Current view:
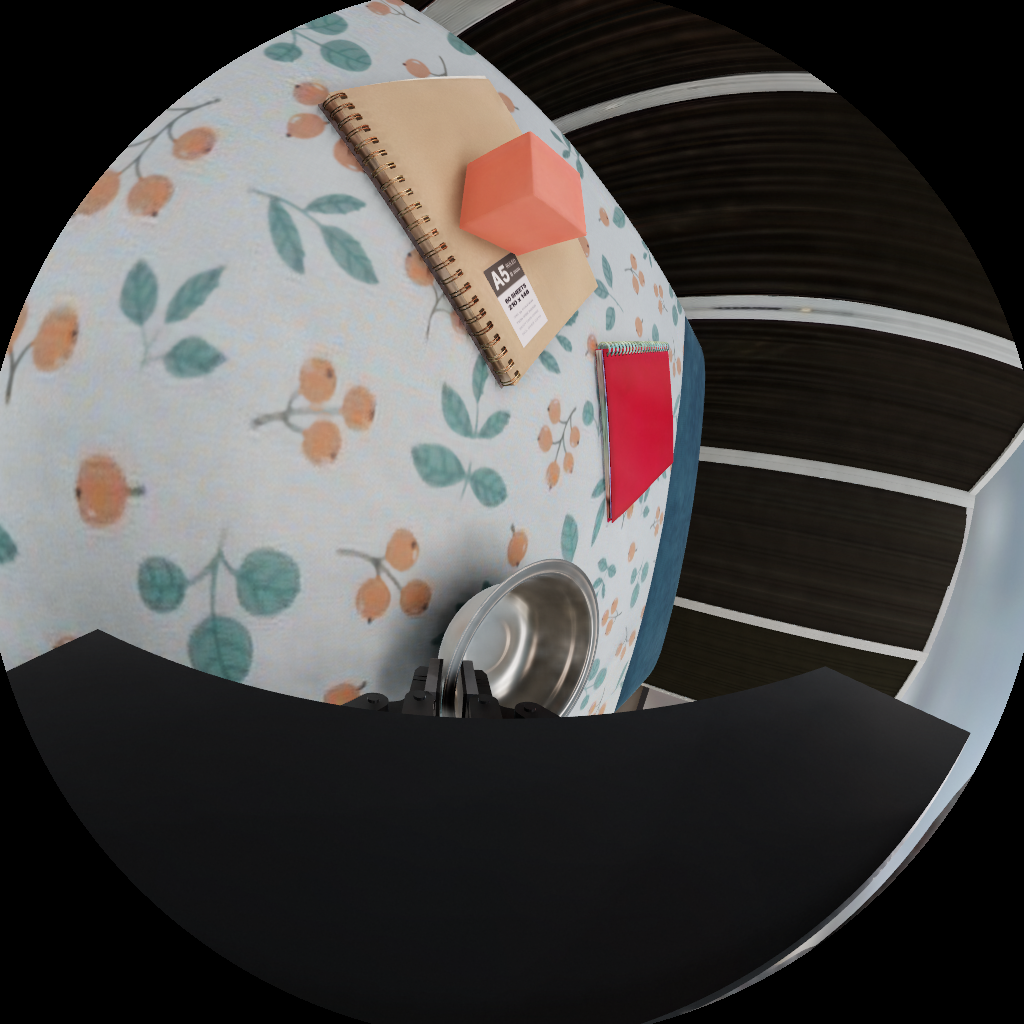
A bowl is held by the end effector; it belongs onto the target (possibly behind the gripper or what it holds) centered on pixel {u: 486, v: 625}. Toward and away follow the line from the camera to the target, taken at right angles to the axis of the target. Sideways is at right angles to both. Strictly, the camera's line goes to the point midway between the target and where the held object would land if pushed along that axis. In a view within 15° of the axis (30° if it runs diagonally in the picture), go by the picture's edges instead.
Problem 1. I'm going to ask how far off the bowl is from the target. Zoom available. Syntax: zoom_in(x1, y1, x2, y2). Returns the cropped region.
zoom_in(190, 320, 750, 880)
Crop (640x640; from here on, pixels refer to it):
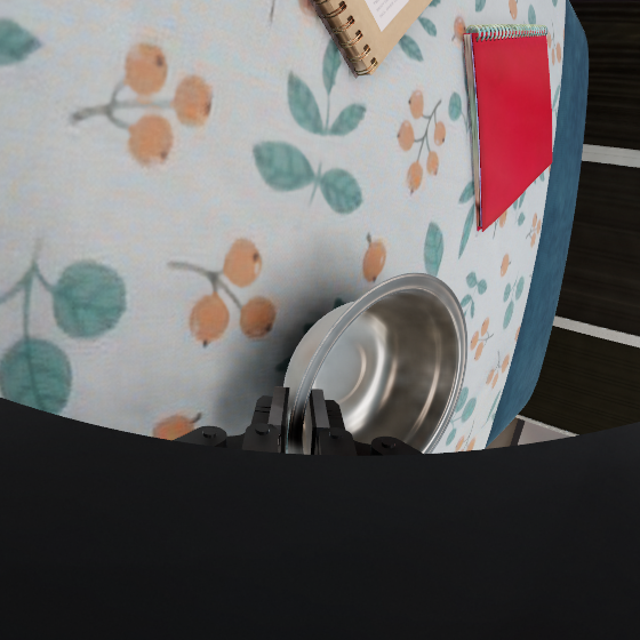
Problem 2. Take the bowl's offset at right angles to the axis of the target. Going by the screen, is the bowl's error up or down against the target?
The error is down on the screen.
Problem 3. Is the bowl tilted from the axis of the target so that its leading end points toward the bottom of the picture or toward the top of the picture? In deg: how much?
0.8 deg down
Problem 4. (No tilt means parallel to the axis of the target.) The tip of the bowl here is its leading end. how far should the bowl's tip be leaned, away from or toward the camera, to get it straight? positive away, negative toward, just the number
-6.6°
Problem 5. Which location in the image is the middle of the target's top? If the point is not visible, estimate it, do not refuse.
x=339, y=349
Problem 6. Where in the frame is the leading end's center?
x=337, y=372
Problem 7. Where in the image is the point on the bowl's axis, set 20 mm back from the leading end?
x=362, y=384
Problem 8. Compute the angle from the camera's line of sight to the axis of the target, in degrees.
53.2
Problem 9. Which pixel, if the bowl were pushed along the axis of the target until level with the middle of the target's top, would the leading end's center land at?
x=329, y=368
